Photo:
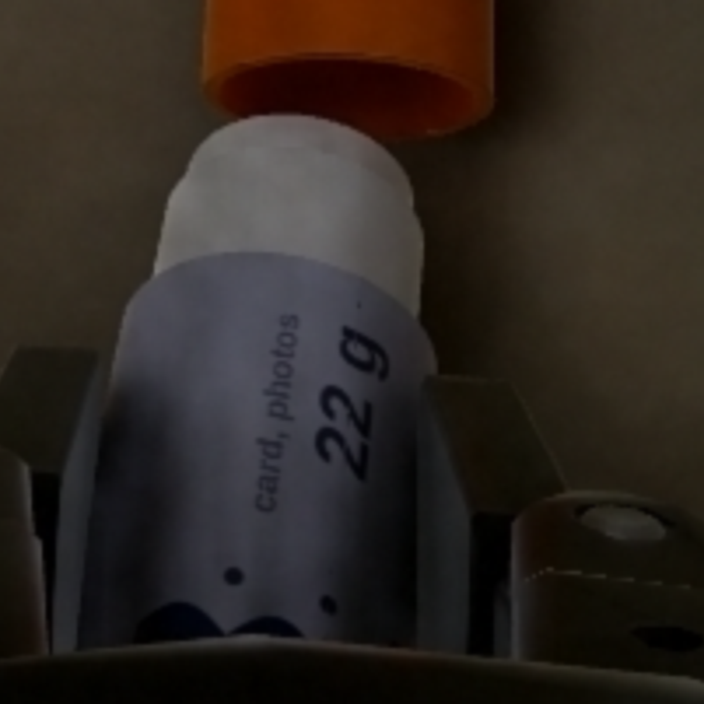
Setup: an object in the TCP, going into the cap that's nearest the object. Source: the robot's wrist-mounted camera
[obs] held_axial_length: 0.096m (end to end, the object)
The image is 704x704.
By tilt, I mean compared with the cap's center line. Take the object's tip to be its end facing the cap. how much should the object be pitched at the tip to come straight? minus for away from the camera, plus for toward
+27°
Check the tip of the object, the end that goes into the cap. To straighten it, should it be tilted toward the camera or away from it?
Toward the camera
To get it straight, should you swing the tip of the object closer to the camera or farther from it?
closer
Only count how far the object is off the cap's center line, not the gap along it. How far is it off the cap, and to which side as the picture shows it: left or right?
4.1 mm to the left
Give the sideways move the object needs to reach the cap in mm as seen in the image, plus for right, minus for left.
+4.1 mm
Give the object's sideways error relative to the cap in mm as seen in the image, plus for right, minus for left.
-4.1 mm
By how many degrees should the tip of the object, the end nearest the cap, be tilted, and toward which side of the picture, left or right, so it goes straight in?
4° to the left
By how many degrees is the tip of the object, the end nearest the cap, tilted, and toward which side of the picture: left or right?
4° to the right
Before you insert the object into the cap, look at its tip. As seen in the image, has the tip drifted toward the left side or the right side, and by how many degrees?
The right side, 4 degrees
